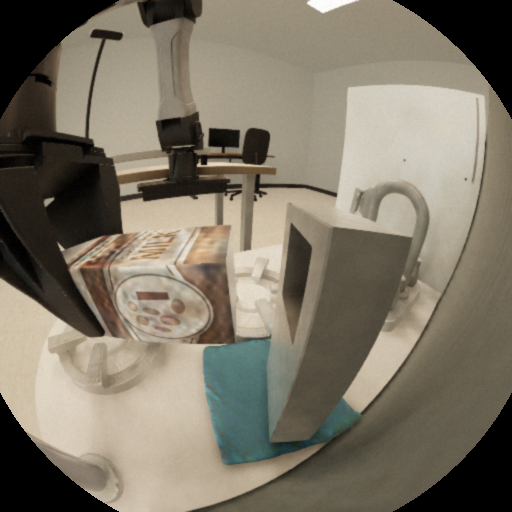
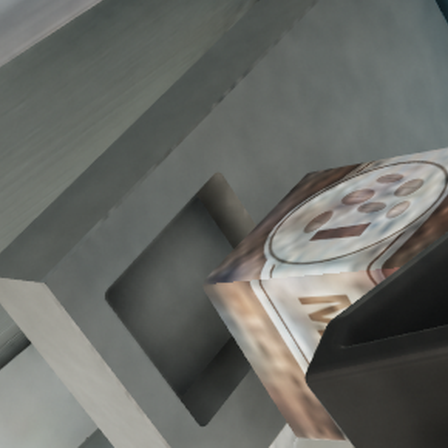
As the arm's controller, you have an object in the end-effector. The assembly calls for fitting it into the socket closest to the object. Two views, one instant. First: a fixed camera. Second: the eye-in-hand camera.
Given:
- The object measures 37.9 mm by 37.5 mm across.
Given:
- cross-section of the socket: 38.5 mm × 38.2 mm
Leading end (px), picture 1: (232,280)
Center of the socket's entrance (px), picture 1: (292,277)
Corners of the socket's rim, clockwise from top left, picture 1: (290,222), (312,246), (292,346), (282,294)
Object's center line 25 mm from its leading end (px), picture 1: (175,282)
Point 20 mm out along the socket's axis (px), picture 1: (242,275)
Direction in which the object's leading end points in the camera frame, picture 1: [1.00, -0.05, 0.05]
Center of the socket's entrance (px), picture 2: (210,297)
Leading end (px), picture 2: (305,301)
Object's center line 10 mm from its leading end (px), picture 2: (341,298)
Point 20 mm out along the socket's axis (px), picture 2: (273,304)
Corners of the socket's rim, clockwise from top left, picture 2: (218,168), (305,299), (202,430), (101,295)
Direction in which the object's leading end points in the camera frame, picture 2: [-0.67, 0.18, 0.71]
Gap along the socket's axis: 24.2 mm
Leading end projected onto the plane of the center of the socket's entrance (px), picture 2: (228,292)
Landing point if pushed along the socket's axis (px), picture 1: (290,283)
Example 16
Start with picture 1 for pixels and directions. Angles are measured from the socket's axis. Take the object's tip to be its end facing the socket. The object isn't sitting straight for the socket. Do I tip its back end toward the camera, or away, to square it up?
Away
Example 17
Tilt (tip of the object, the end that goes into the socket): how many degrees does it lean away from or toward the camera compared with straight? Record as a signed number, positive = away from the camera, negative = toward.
2°
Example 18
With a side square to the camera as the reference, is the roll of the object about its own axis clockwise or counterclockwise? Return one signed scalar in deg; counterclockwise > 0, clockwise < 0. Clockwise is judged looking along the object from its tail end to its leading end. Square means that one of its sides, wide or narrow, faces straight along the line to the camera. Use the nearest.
-33
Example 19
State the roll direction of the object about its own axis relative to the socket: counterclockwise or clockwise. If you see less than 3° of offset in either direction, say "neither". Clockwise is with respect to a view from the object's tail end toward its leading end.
Clockwise
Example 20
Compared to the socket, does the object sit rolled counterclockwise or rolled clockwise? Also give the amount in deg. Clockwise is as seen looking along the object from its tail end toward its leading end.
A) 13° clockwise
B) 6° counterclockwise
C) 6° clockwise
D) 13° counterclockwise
C
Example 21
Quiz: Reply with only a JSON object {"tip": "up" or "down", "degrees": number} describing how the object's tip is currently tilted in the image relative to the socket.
{"tip": "up", "degrees": 6}
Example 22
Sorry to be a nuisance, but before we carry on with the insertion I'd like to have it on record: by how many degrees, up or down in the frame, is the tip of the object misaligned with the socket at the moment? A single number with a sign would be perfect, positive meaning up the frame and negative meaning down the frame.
+6°
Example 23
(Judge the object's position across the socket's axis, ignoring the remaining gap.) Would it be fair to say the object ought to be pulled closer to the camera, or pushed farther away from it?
pulled
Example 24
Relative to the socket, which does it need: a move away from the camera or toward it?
toward
